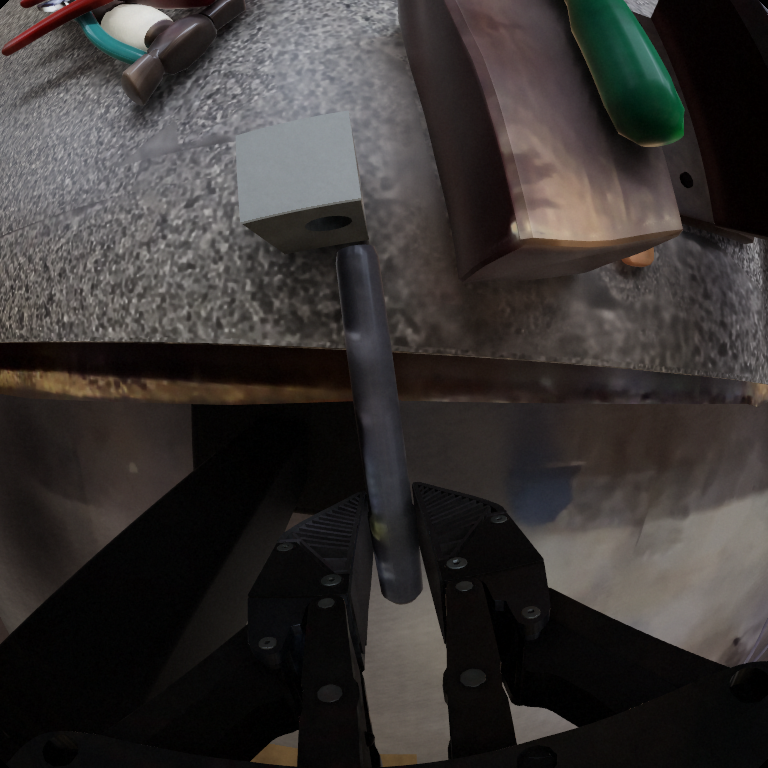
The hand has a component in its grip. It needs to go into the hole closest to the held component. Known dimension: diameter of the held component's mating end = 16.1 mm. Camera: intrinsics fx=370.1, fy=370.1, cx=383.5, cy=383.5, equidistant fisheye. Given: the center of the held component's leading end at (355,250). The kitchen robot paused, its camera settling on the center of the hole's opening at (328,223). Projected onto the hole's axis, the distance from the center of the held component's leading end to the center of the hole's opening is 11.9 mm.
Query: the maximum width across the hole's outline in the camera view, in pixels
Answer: 48
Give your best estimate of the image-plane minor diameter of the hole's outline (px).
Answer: 14
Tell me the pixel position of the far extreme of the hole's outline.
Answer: (330,230)
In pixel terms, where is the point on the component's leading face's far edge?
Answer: (356,255)
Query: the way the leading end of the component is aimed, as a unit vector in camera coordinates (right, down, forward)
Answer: [-0.13, -0.99, -0.08]
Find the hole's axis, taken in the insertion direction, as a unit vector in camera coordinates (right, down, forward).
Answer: [-0.14, -0.98, -0.15]
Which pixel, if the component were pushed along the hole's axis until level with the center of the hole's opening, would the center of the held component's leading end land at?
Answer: (351,220)
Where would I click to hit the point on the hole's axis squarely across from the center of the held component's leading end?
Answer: (332,253)
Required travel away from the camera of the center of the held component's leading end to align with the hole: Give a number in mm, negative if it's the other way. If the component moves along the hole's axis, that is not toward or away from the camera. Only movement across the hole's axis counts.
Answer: 0.7
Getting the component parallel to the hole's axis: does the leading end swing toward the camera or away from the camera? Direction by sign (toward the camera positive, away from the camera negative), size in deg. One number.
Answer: 4
